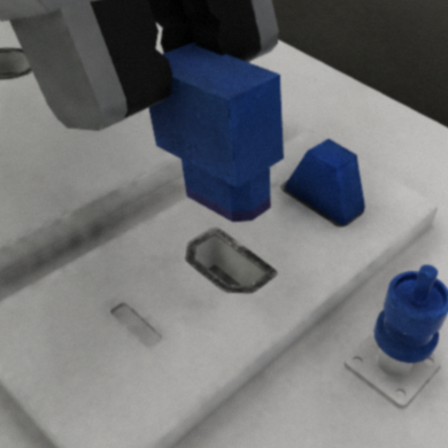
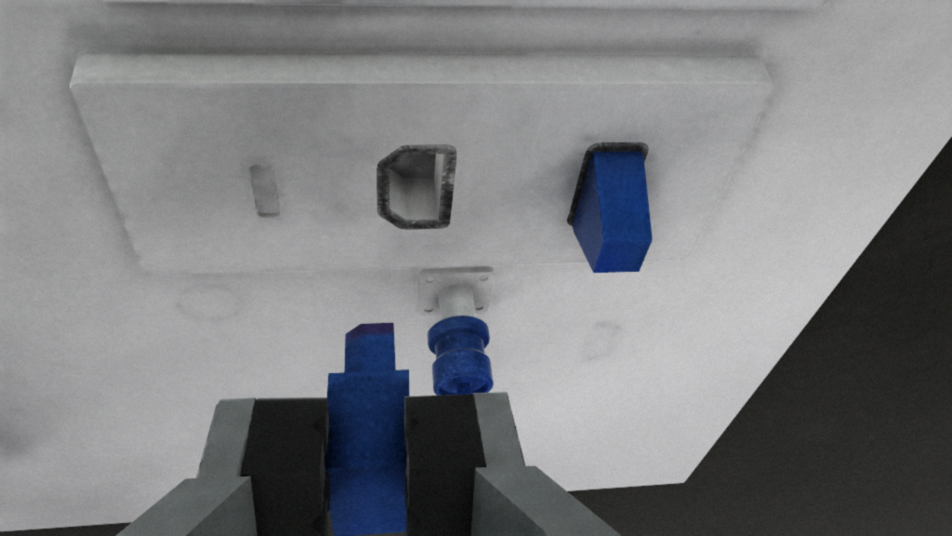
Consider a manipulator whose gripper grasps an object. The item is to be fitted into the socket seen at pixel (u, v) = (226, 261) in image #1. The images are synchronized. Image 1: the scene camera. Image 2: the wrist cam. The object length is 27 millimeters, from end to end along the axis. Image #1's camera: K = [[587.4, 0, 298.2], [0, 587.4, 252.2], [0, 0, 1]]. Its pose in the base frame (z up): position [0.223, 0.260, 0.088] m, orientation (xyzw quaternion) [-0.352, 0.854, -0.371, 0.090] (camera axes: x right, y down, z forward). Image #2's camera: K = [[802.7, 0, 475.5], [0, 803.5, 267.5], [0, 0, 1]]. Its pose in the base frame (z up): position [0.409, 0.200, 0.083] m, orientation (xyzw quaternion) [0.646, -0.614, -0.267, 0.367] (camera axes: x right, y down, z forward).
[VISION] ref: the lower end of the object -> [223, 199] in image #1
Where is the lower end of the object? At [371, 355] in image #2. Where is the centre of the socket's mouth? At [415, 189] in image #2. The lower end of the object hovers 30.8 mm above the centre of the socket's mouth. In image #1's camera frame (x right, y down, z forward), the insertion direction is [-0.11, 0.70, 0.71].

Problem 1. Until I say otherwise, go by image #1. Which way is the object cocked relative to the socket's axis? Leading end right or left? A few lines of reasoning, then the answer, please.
Leading end at [223, 199]
20 mm back along its center line: [214, 106]
If it were straight, that would be at [225, 111]
The difference has a component of 11.3 px left
At about 5.81 px/mm, that's 11.3 / 5.81 = 1.9 mm
Its rear end leans asin(1.9 / 20) = 5° that way, so its leading end points right
Answer: right
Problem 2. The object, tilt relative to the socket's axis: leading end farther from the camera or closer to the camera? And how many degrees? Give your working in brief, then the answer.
If it were straight, the object would be seen about 49° from end-on
It's seen about 54° from end-on
Its rear end leans 54 - 49 = 5° farther from the camera, so its leading end points closer to the camera
Answer: closer, 5°
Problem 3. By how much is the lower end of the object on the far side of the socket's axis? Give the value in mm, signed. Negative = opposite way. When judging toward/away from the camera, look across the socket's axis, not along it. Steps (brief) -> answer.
Image #1: leading end at [223, 199], socket at [226, 261]
Image #2: leading end at [371, 355], socket at [415, 189]
Let g be the gap along the axis, d the offset away from image #1's camera, and s the offset to the right in image #1
s ≈ -0.9 mm
In image #1 it looks 12.2 mm out along the axis: 0.69 g + 0.73 d = 12.2
In image #2 it looks 27.8 mm out along the axis: 0.74 g - 0.43 d + 0.51 s = 27.8
Solving: g = 30.9 mm, d = -12.5 mm
Answer: -12.5
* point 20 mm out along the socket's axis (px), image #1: [228, 200]
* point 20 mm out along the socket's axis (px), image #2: [422, 275]
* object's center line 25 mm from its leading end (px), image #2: [374, 487]
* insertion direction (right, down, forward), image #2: [-0.11, -0.80, 0.59]
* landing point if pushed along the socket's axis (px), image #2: [366, 218]
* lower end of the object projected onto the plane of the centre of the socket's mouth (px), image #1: [221, 300]
